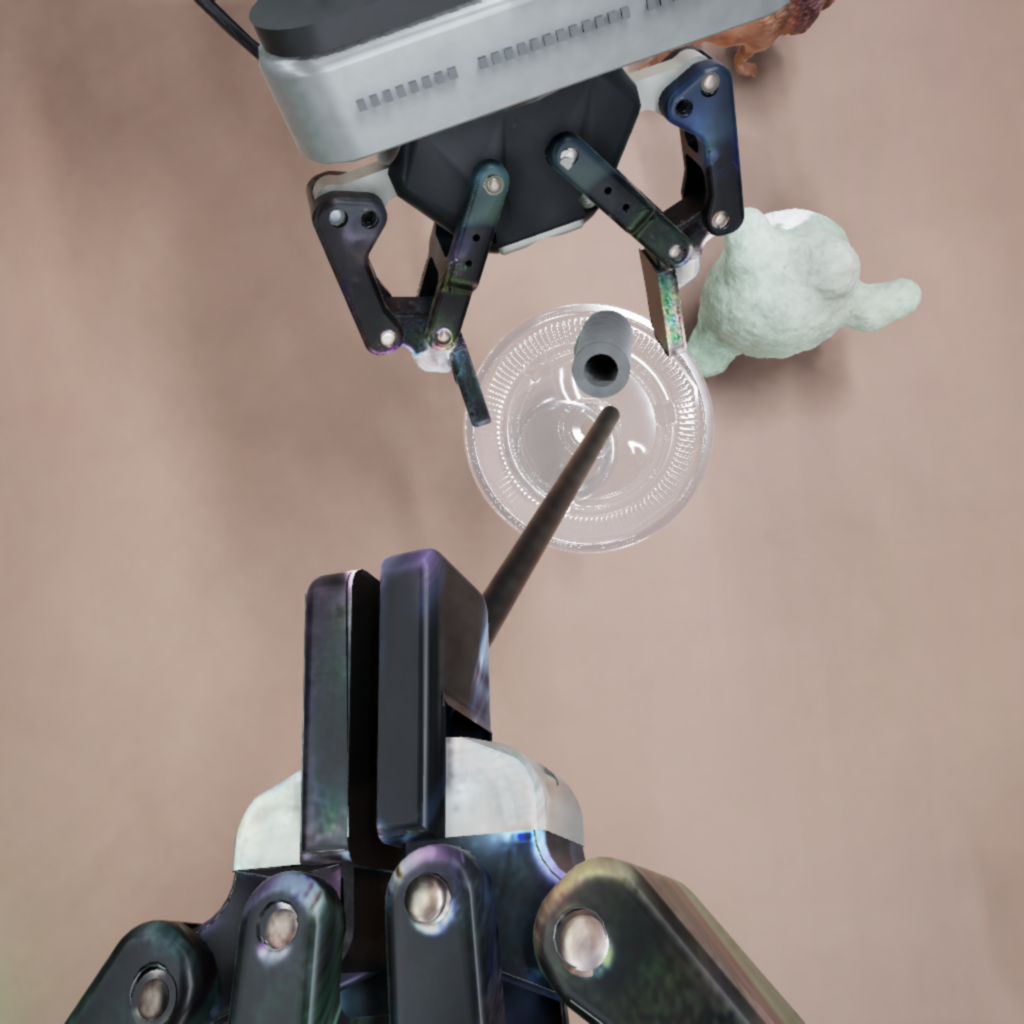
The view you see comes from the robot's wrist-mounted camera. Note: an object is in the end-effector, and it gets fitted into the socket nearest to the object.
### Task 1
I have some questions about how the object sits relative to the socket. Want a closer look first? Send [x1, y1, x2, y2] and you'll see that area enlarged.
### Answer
[520, 320, 680, 480]
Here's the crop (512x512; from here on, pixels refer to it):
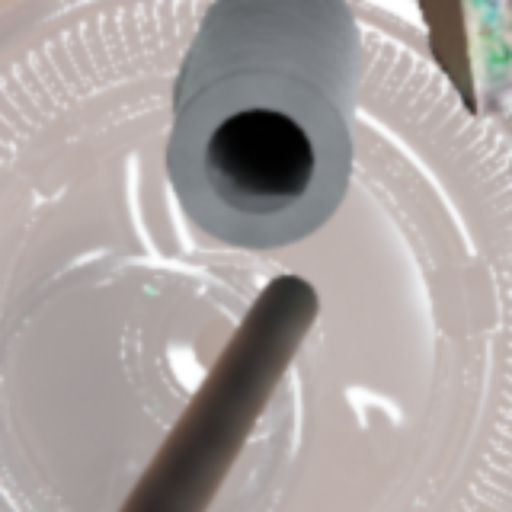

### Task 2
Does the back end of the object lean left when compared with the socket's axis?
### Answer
Yes

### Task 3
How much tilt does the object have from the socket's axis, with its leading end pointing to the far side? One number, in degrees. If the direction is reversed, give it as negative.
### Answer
4

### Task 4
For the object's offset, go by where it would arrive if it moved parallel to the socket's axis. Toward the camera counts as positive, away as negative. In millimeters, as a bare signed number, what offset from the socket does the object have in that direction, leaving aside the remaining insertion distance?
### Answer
-5.9

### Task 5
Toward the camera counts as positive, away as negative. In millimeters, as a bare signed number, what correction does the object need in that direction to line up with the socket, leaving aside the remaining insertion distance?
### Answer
5.9
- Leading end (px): [288, 304]
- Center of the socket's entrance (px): [259, 162]
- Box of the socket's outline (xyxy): [204, 109, 313, 214]
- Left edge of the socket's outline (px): [204, 154]
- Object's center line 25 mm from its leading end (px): [245, 375]
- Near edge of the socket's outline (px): [266, 109]
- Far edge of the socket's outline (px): [251, 214]
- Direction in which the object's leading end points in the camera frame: [0.24, -0.34, 0.91]
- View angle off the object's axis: 16°
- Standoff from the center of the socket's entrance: 24.8 mm
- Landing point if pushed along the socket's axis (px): [298, 223]
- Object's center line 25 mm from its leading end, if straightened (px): [276, 400]
